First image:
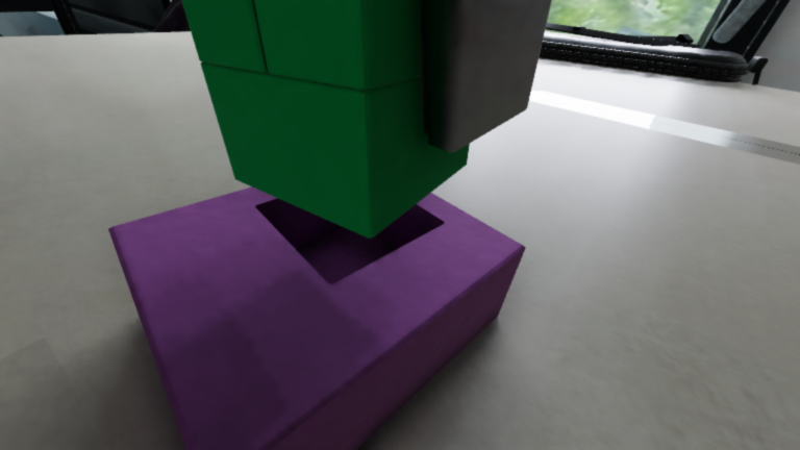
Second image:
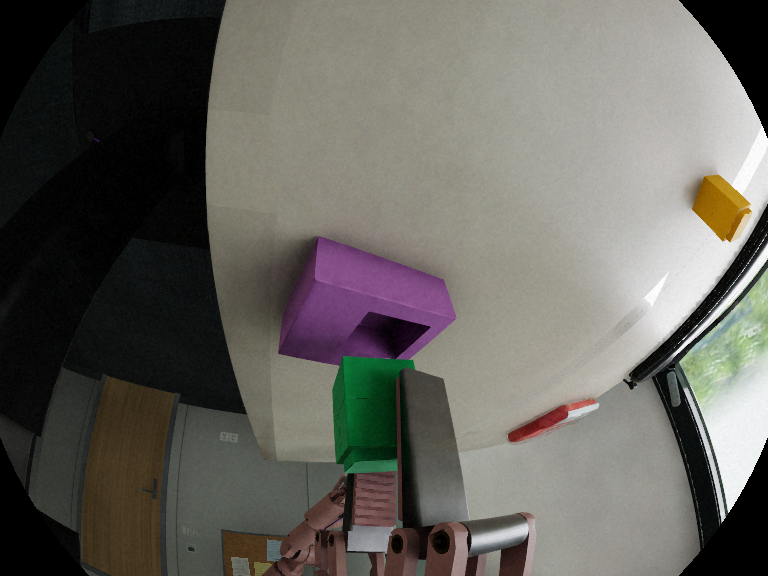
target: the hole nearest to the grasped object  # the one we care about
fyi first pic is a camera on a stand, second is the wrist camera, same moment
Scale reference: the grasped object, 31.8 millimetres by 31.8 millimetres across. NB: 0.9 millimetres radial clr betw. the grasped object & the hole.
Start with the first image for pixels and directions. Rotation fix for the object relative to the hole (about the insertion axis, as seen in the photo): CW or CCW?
CW
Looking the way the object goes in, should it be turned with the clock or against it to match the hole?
With it
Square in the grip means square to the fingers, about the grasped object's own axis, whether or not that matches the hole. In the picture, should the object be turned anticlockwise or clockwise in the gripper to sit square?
clockwise
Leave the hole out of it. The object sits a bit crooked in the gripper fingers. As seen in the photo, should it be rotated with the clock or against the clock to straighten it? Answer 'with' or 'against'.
with
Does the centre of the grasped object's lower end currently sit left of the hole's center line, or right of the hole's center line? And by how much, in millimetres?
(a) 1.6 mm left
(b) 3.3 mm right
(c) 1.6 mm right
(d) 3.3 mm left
c
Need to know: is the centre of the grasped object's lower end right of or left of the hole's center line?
right
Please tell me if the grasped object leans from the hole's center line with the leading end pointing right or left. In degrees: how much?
3° right
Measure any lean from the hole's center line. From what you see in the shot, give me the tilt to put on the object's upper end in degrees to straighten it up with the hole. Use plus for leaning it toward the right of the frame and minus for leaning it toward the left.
3°
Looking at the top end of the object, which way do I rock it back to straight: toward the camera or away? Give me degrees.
Toward the camera, 2°
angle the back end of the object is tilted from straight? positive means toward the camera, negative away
-2°
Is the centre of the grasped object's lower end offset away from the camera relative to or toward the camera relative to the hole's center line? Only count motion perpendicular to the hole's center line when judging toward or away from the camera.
toward
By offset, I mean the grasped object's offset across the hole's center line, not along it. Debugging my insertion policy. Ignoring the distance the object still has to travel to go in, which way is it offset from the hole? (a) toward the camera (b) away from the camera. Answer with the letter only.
a
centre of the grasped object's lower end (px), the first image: (357, 171)
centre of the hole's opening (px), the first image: (350, 214)
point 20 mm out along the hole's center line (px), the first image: (349, 136)
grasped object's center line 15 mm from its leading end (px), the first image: (352, 88)
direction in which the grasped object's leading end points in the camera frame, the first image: [-0.02, 0.83, 0.56]
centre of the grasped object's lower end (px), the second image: (370, 376)
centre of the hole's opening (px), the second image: (383, 338)
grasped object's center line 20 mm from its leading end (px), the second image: (375, 415)
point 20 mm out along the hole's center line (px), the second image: (388, 375)
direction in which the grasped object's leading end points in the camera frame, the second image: [-0.13, -0.68, 0.72]
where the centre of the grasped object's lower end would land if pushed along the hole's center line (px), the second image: (367, 345)
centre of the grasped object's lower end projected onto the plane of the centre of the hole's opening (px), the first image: (357, 238)
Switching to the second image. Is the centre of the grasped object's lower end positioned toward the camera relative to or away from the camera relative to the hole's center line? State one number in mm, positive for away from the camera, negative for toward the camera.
5.1
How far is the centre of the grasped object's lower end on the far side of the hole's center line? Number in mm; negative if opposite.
5.1
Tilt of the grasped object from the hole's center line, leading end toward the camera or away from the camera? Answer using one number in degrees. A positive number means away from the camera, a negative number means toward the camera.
4
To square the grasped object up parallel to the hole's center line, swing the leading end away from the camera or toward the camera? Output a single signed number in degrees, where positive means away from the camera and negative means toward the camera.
-4
